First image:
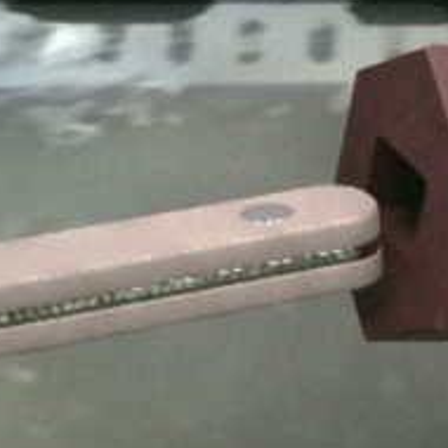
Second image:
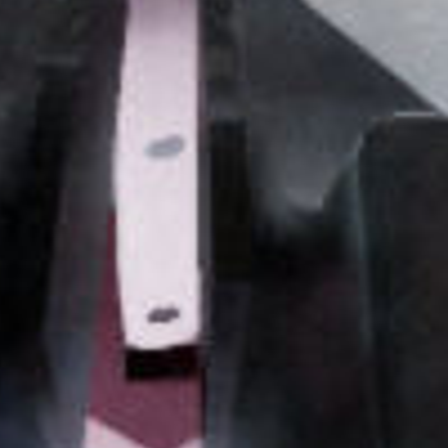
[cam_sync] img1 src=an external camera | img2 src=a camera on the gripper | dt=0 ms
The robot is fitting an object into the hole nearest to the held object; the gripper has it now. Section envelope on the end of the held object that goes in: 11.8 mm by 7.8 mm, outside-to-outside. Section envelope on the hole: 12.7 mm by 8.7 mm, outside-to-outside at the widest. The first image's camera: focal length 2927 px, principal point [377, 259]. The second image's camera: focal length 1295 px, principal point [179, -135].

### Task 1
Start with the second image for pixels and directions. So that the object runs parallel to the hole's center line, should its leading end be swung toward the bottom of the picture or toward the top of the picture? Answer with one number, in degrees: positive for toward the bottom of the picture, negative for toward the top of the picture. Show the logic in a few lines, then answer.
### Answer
Leading end at [159, 326]
50 mm back along its center line: [160, 153]
If it were straight, that would be at [156, 226]
The difference has a component of 75.5 px toward the top of the picture
At about 7.33 px/mm, that's 75.5 / 7.33 = 10.3 mm
Its tail end leans asin(10.3 / 50) = 12° that way, so its leading end points toward the bottom of the picture
Answer: -12
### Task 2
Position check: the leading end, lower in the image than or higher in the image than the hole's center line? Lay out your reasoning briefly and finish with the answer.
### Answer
Leading end at [159, 326], hole at [160, 351]
Gap along the axis ≈ 1.3 mm
Pushed straight in, it lands at [159, 328]
Its miss has a component of 23.6 px toward the top of the picture
Scale that way ≈ 6.39 px/mm
Offset = 23.6 / 6.39 = 3.7 mm
Answer: Higher
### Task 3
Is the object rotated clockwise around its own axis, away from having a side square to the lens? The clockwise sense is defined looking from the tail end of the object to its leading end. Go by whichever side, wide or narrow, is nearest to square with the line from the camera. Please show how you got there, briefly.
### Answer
Across its leading end, its midline runs from [132, 330] to [186, 322]
Square to the camera, that would run from [132, 326] to [186, 326]
So it's rolled about 9° anticlockwise
Answer: No
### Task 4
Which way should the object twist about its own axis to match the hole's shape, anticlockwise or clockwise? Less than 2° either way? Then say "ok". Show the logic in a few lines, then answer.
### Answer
Across its leading end, its midline runs from [132, 330] to [186, 322]
Matched to the hole, that would run from [132, 326] to [186, 325]
So it's rolled about 7° anticlockwise
Answer: Clockwise
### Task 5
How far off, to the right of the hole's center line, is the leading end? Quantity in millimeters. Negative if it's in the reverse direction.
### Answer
-0.2
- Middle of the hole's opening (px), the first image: [394, 196]
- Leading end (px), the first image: [375, 229]
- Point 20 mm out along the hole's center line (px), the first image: [208, 192]
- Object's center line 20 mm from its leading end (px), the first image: [186, 263]
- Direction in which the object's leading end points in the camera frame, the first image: [0.93, -0.17, 0.33]
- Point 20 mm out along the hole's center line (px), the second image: [159, 319]
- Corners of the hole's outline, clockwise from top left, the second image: [120, 325], [198, 322], [200, 378], [121, 381]
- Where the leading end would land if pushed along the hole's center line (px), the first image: [387, 229]
